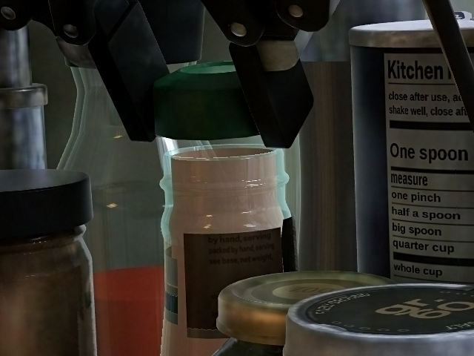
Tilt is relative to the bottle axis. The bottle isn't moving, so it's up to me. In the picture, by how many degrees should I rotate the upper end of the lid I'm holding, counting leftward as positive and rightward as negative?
-2°
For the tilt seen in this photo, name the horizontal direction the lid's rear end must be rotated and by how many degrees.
Right, 2°
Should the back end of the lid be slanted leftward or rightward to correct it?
It should be slanted rightward.
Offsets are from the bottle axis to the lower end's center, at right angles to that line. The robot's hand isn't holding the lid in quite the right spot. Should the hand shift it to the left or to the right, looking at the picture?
It should shift it to the left.
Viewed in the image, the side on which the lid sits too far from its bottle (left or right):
Right
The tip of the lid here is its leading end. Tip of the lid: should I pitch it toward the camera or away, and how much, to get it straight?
Toward, 4°
